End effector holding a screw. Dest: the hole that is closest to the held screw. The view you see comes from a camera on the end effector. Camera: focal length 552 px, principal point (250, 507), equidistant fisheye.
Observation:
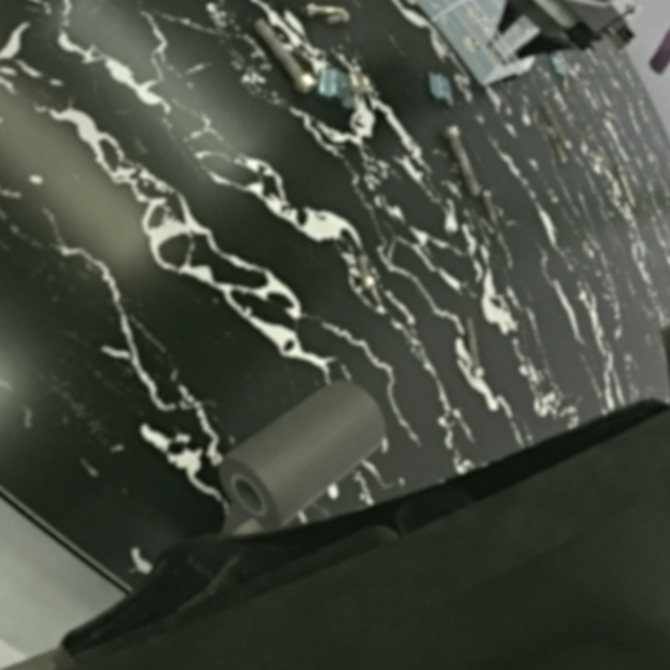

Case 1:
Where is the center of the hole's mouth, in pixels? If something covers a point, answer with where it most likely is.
(248, 495)
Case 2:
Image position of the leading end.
(257, 526)
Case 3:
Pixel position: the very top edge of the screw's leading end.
(251, 517)
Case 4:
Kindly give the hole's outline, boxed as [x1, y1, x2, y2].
[234, 477, 263, 512]
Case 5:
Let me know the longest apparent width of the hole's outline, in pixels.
42 px
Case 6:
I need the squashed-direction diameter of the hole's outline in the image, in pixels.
17 px
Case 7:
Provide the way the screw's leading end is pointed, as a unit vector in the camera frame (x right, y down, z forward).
[0.72, -0.57, 0.40]
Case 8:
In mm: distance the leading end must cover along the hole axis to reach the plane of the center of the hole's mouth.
3 mm
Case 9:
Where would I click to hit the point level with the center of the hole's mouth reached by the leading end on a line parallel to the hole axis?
(264, 520)
